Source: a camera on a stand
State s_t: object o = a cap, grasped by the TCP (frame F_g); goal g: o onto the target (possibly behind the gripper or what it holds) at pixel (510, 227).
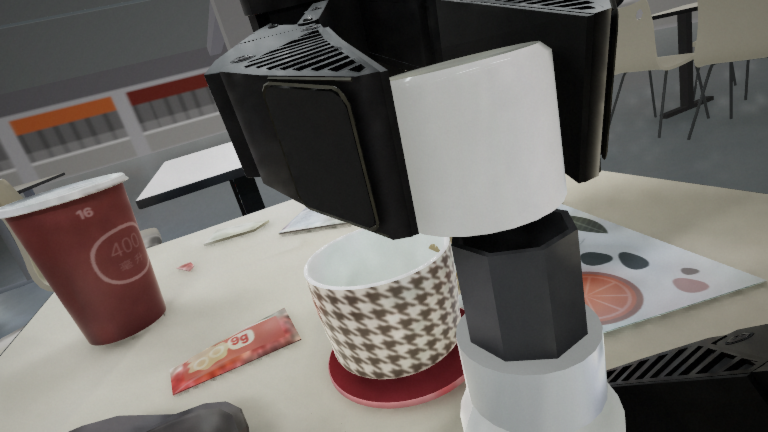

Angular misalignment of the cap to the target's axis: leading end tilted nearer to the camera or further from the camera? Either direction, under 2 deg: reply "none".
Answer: none
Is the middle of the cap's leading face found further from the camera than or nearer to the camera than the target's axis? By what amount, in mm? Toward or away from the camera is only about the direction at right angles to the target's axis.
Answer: nearer, 3.7 mm
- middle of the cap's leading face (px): [480, 201]
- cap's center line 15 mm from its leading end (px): [466, 123]
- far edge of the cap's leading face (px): [478, 177]
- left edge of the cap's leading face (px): [403, 214]
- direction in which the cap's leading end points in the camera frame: [0.24, 0.91, 0.33]
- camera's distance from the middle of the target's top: 9.0 cm
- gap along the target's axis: 7.8 mm
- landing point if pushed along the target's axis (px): [487, 238]
